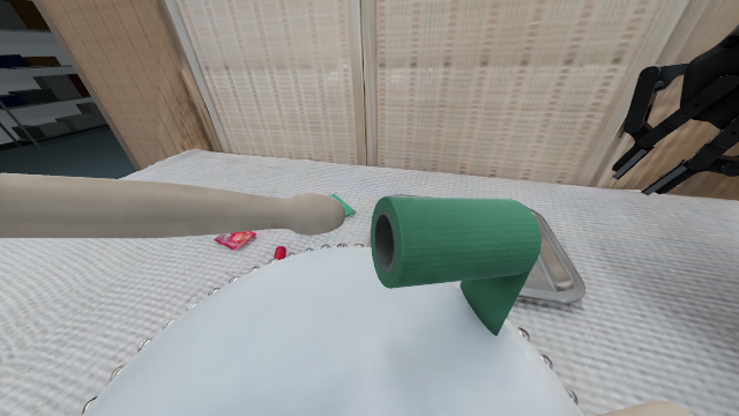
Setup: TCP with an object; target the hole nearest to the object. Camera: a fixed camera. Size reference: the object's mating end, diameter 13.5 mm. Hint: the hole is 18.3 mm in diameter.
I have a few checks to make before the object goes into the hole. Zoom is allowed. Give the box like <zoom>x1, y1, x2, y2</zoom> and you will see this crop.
<zoom>180, 60, 470, 350</zoom>
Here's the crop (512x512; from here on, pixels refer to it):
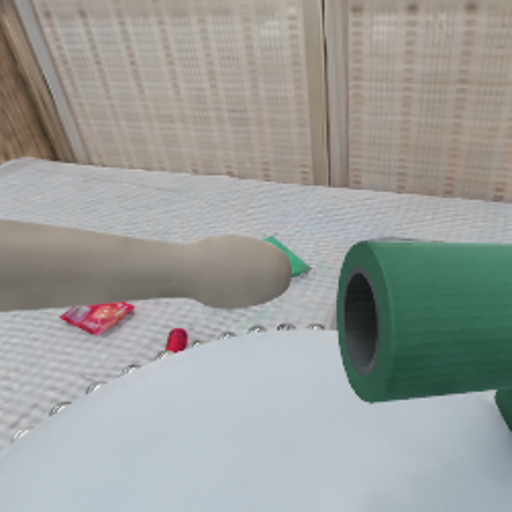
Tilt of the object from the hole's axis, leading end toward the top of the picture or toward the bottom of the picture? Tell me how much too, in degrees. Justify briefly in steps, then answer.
Leading end at (291, 273)
30 mm back along its center line: (113, 268)
If it were straight, that would be at (111, 275)
The difference has a component of 7.2 px toward the top of the picture
At about 6.02 px/mm, that's 7.2 / 6.02 = 1.2 mm
Its rear end leans asin(1.2 / 30) = 2° that way, so its leading end points toward the bottom of the picture
So: Down, 2°
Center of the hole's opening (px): (358, 320)
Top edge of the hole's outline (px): (357, 272)
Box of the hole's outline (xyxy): [344, 273, 376, 369]
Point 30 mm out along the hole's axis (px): (195, 327)
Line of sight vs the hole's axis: 70°
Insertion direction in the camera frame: [0.96, 0.00, 0.28]
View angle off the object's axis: 82°
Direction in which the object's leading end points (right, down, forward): [0.97, 0.03, 0.24]
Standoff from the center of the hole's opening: 13.1 mm
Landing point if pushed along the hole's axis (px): (358, 272)
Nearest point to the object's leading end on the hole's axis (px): (292, 323)
